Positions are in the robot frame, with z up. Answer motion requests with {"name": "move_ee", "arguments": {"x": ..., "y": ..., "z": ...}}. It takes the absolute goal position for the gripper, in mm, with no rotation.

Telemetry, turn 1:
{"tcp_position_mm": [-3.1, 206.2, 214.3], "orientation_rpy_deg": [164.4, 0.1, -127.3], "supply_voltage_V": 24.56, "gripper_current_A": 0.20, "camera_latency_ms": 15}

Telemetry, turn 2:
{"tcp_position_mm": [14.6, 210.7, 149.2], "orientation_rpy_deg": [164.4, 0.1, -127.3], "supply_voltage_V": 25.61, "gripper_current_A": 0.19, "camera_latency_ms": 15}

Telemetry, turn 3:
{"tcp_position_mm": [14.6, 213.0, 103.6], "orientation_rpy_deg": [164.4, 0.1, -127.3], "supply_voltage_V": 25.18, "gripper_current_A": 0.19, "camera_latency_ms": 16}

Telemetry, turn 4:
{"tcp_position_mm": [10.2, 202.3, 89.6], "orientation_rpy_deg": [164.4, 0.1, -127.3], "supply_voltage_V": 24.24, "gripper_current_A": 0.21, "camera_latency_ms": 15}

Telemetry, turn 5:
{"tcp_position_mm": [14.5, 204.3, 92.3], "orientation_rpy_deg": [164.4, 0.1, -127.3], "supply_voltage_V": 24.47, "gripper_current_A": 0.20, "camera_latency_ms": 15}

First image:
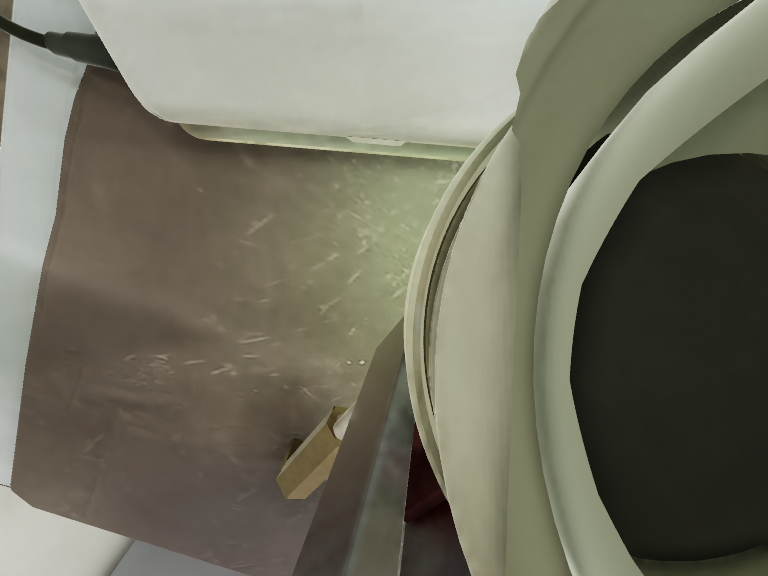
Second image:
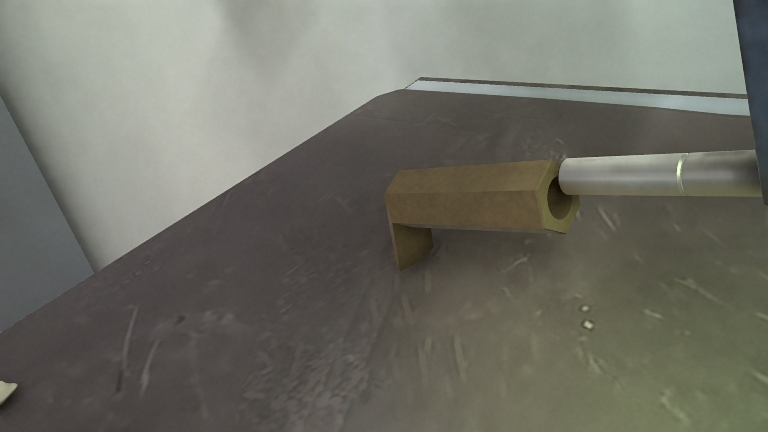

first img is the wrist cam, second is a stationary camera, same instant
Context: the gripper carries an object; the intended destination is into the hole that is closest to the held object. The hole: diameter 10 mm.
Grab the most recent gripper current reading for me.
0.20 A
